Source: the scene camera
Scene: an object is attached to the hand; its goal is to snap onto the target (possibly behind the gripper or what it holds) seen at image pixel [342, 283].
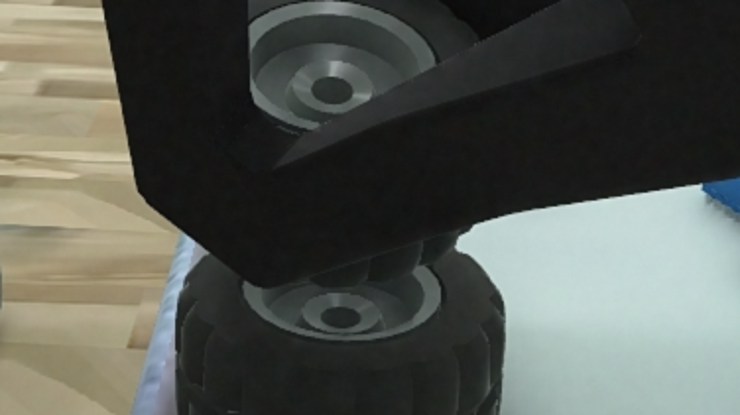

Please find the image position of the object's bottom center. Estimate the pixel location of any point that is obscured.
(322, 176)
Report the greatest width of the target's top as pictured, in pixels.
317 px
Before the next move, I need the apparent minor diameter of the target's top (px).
159 px
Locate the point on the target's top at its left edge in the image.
(183, 277)
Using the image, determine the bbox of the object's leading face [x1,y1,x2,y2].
[162, 72, 481, 299]
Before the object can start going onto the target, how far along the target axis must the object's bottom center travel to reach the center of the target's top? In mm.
8.5 mm
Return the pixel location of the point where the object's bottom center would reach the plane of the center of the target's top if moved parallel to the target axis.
(319, 258)
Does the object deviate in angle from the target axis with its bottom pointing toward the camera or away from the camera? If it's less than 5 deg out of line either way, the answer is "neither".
away
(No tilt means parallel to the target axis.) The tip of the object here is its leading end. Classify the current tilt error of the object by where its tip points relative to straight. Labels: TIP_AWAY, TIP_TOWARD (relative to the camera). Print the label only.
TIP_AWAY
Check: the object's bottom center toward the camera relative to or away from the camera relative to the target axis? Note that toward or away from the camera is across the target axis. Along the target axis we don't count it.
away
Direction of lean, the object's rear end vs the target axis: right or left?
right
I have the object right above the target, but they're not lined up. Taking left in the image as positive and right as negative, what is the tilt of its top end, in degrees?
-3°
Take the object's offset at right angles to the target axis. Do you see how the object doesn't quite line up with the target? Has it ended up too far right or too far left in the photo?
It's ended up too far left.
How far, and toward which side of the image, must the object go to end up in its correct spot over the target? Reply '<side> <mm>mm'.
right 2.2mm
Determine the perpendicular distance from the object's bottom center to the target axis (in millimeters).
5.1 mm
